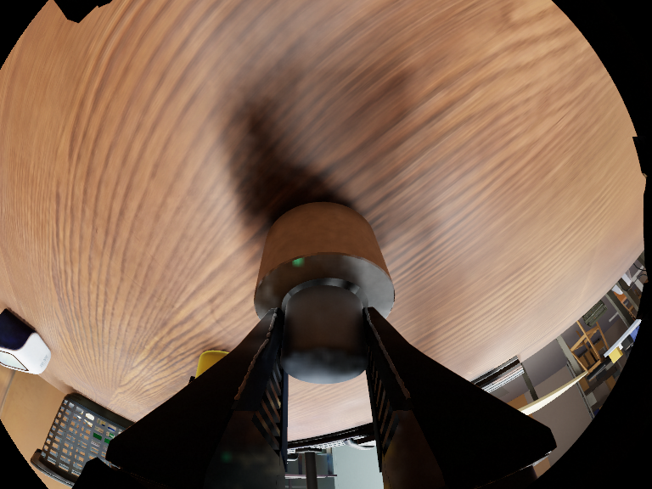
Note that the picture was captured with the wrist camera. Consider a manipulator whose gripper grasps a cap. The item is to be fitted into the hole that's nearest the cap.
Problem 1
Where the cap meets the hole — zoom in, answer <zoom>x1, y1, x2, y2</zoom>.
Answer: <zoom>250, 260, 420, 430</zoom>
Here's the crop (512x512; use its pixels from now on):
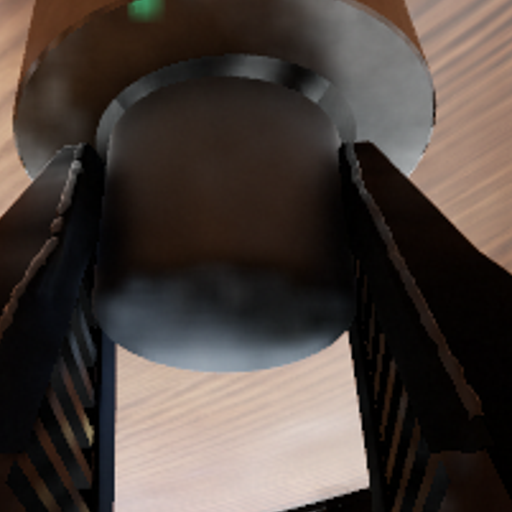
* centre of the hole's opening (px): (226, 148)
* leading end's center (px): (224, 157)
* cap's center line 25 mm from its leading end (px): (225, 317)
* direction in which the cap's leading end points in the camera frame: [0.00, -0.58, 0.81]
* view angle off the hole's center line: 50.6 degrees
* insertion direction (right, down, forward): [-0.06, -0.59, 0.81]
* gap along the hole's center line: 1.9 mm
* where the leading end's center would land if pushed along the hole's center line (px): (224, 147)
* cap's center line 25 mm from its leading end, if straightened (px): (236, 318)

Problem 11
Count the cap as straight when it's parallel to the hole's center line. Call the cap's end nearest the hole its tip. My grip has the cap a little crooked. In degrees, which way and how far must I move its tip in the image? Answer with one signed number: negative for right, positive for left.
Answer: 3.2°
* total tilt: 3.3 degrees
